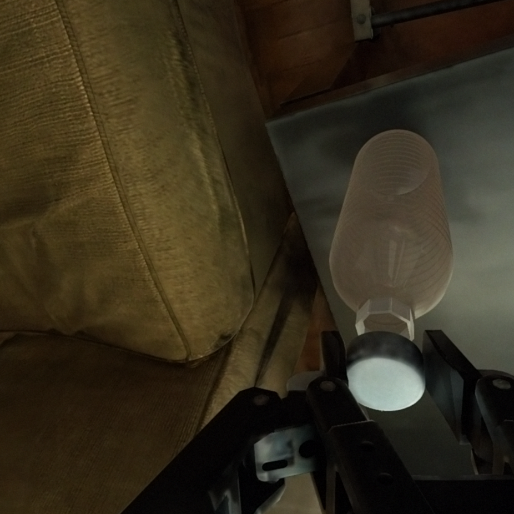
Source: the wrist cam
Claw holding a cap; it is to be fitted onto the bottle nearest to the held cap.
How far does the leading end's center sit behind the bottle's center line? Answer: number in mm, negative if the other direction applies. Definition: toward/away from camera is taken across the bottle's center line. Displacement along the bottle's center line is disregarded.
-1.9
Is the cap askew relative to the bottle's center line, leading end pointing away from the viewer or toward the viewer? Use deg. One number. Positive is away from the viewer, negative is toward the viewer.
0
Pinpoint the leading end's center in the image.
x=382, y=359
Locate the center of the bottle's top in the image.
x=384, y=332
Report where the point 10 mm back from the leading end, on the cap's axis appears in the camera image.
x=382, y=379
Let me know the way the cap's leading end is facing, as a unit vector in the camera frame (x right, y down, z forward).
[0.23, -0.51, 0.83]
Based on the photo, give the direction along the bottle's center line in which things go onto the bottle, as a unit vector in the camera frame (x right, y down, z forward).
[0.24, -0.51, 0.82]
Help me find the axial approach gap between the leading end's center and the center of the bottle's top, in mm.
17.6 mm
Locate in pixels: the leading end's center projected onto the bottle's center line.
x=382, y=362
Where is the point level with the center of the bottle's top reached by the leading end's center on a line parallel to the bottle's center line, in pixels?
x=384, y=328
